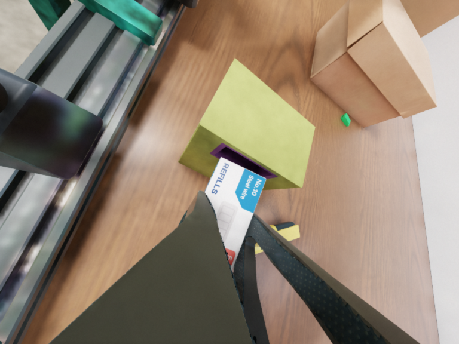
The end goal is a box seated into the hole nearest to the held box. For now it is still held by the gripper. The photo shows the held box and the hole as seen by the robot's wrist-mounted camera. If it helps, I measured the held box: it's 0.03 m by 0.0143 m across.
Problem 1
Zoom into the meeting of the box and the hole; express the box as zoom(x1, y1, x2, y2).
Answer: zoom(170, 80, 310, 220)
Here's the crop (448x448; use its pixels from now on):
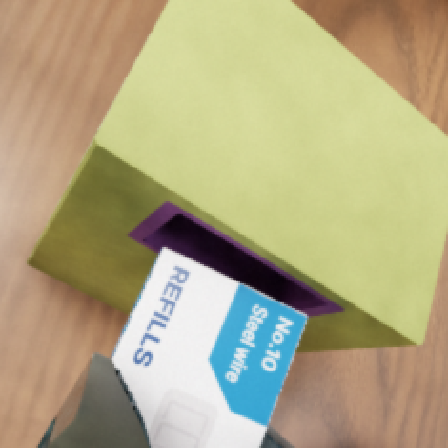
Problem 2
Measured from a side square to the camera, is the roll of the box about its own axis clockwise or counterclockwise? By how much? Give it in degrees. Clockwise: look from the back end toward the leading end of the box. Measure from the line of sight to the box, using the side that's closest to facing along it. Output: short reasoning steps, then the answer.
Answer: Across its leading end, its midline runs from [158, 254] to [294, 319]
Square to the camera, that would run from [157, 258] to [299, 317]
So it's rolled about 11° clockwise
Answer: clockwise, 11 deg
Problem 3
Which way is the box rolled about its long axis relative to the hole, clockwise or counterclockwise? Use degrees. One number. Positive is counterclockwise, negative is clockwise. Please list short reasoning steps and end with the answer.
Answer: Across its leading end, its midline runs from [158, 254] to [294, 319]
Matched to the hole, that would run from [162, 250] to [286, 320]
So it's rolled about 13° counterclockwise
Answer: 13
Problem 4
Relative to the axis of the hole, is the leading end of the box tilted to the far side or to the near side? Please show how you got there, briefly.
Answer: If it were straight, the box would be seen about 69° from end-on
It's seen about 75° from end-on
Its back end leans 75 - 69 = 6° to the far side, so its leading end points to the near side
Answer: near side
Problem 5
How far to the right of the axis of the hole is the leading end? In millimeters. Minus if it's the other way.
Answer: 0.1
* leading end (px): [227, 287]
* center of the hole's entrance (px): [233, 271]
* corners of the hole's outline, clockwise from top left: [141, 240], [179, 212], [330, 304], [272, 315]
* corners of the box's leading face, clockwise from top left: [163, 244], [310, 315], [281, 322], [154, 262]
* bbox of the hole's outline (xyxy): [141, 212, 330, 315]
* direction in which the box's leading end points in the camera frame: [0.39, -0.89, 0.22]
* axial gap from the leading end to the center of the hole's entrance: 3.7 mm
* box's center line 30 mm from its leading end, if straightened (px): [171, 437]
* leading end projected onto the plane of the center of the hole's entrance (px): [233, 271]
